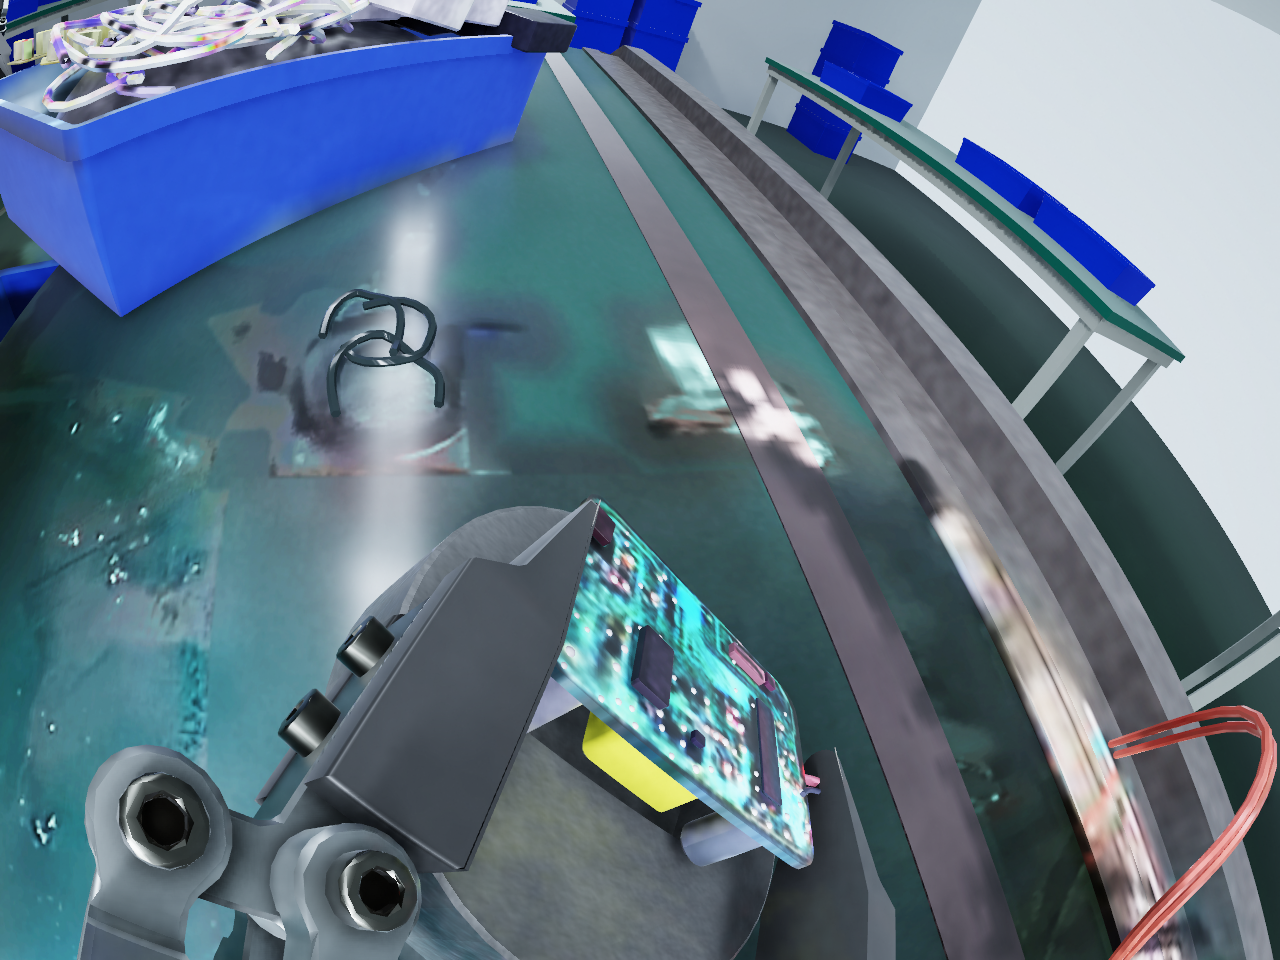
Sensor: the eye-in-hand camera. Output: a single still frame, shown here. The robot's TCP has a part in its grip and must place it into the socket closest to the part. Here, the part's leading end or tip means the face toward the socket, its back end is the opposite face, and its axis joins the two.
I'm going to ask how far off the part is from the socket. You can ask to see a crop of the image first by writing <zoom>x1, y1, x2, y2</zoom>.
<zoom>140, 230, 870, 960</zoom>
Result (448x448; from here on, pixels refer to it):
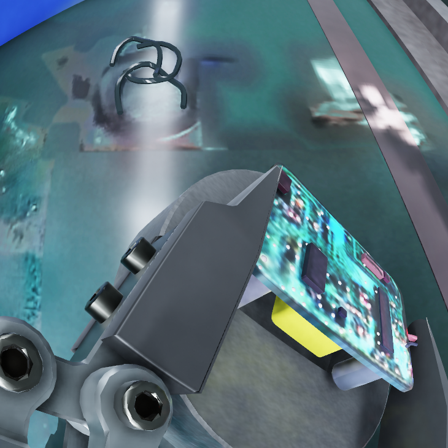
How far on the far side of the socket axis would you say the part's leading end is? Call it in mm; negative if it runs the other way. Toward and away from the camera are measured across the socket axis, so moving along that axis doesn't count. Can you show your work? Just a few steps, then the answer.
Leading end at [290, 314], socket at [303, 310]
Gap along the axis ≈ 5.0 mm
Pushed straight in, it lands at [278, 319]
Its miss has a component of 26.2 px closer to the camera
Scale that way ≈ 2.14 px/mm
Offset = 26.2 / 2.14 = 12.2 mm
So: -12.2
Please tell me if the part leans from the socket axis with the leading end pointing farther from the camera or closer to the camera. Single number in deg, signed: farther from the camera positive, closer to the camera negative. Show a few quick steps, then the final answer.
Leading end at [290, 314]
20 mm back along its center line: [348, 285]
If it were straight, that would be at [347, 292]
The difference has a component of 3.9 px farther from the camera
At about 2.02 px/mm, that's 3.9 / 2.02 = 1.9 mm
Its back end leans asin(1.9 / 20) = 5° that way, so its leading end points closer to the camera
So: -5
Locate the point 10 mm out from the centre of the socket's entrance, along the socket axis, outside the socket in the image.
[328, 301]
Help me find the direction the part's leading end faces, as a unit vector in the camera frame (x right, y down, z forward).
[-0.76, 0.56, 0.33]
